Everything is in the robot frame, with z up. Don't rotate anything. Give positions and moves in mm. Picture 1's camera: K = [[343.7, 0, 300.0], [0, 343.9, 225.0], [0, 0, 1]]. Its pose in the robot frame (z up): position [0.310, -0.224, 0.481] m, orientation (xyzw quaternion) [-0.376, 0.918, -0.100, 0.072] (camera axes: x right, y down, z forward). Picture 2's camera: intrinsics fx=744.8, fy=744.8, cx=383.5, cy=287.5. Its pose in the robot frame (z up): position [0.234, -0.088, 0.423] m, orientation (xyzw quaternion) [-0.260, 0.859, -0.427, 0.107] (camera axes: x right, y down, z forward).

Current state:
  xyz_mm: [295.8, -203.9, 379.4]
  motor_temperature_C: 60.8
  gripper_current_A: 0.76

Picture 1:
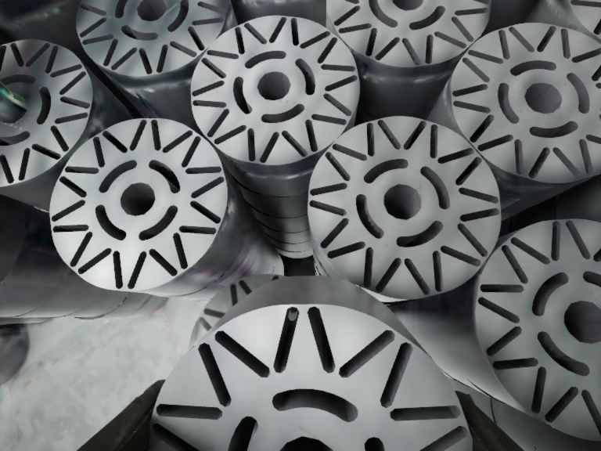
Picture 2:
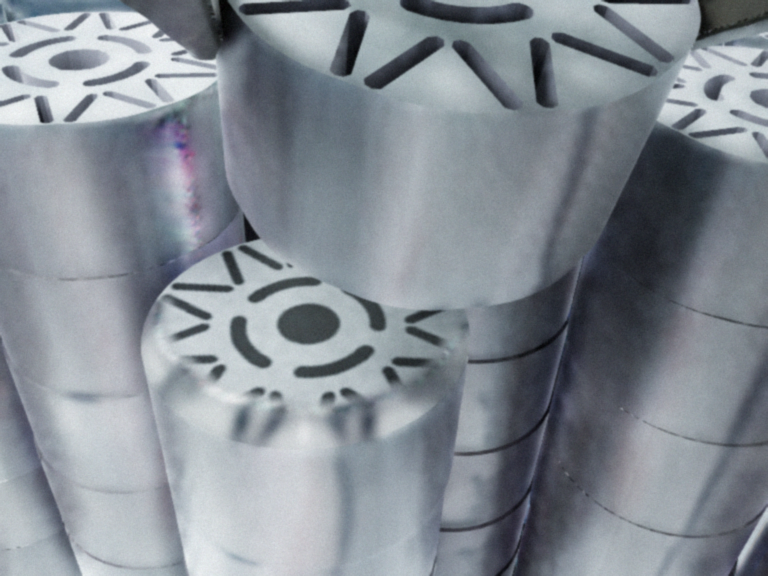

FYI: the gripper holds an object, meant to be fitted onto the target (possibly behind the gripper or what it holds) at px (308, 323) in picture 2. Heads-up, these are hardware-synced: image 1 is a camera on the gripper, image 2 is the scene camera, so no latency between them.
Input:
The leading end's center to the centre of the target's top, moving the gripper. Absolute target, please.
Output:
[314.9, -191.5, 335.8]

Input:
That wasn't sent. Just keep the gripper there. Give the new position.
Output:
[295.8, -203.9, 379.4]
